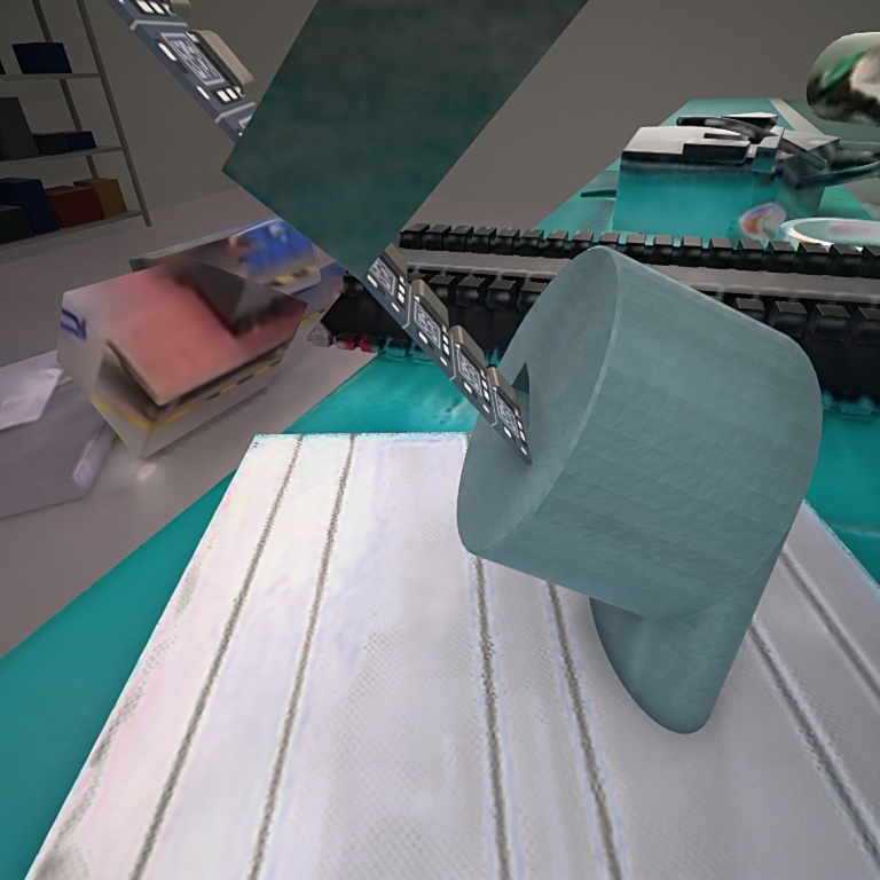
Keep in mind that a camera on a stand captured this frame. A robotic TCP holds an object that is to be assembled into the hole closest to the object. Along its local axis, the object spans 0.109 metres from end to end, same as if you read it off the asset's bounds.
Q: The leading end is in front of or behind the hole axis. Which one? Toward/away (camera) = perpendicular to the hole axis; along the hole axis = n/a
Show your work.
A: Leading end at [522, 431], hole at [522, 399]
Gap along the axis ≈ 1.1 mm
Pushed straight in, it lands at [527, 433]
Its miss has a component of 18.5 px toward the viewer
Scale that way ≈ 1.57 px/mm
Offset = 18.5 / 1.57 = 11.8 mm
Final answer: In front
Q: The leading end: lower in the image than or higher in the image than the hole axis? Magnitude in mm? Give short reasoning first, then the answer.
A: Leading end at [522, 431], hole at [522, 399]
Gap along the axis ≈ 1.1 mm
Pushed straight in, it lands at [527, 433]
Its miss has a component of 29.2 px toward the bottom of the picture
Scale that way ≈ 5.18 px/mm
Offset = 29.2 / 5.18 = 5.6 mm
Final answer: Lower, 5.6 mm
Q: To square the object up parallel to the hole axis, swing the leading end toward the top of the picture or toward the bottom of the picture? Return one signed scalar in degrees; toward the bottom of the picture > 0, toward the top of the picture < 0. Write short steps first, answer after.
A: Leading end at [522, 431]
50 mm back along its center line: [326, 209]
If it were straight, that would be at [257, 322]
The difference has a component of 123.5 px toward the top of the picture
At about 6.58 px/mm, that's 123.5 / 6.58 = 18.8 mm
Its rear end leans asin(18.8 / 50) = 22° that way, so its leading end points toward the bottom of the picture
Final answer: -22
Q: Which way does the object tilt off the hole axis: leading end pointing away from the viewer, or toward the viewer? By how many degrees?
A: Away, 18°
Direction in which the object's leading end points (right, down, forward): [0.62, 0.62, 0.48]
